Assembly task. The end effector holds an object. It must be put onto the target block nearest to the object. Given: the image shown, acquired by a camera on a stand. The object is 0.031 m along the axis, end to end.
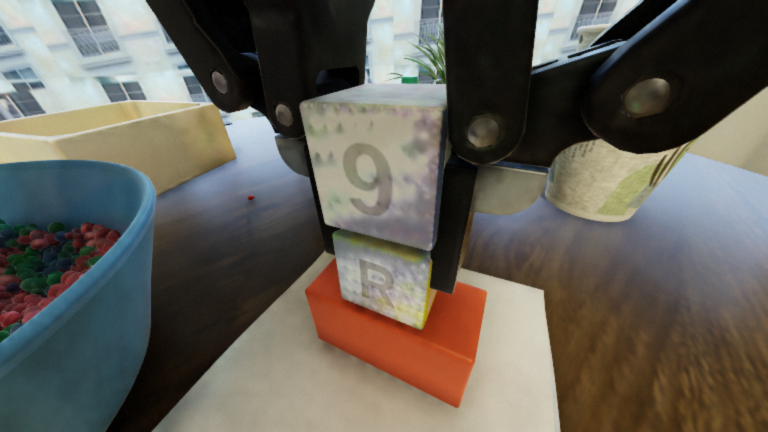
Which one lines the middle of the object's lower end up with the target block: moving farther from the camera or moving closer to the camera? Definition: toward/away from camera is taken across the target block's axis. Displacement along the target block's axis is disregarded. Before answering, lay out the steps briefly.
Lower end at [396, 208], target block at [397, 218]
Gap along the axis ≈ 4.9 mm
Pushed straight on, it lands at [396, 222]
Its miss has a component of 4.2 px closer to the camera
Scale that way ≈ 1.89 px/mm
Offset = 4.2 / 1.89 = 2.2 mm
Answer: Farther

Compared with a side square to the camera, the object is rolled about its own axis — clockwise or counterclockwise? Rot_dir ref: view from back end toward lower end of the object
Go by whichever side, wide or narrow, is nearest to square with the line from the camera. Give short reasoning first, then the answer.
Across its lower end, its midline runs from [352, 199] to [447, 219]
Square to the camera, that would run from [345, 209] to [447, 207]
So it's rolled about 23° clockwise
Answer: Clockwise

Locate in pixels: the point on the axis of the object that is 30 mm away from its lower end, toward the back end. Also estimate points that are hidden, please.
[394, 95]

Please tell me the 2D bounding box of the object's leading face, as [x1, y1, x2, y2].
[323, 179, 458, 254]

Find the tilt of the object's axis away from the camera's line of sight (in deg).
58 deg

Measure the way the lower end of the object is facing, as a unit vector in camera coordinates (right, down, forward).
[0.04, 0.83, 0.56]

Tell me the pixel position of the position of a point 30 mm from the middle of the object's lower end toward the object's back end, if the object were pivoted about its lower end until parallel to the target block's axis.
[396, 94]

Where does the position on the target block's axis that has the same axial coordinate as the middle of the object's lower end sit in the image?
[397, 204]
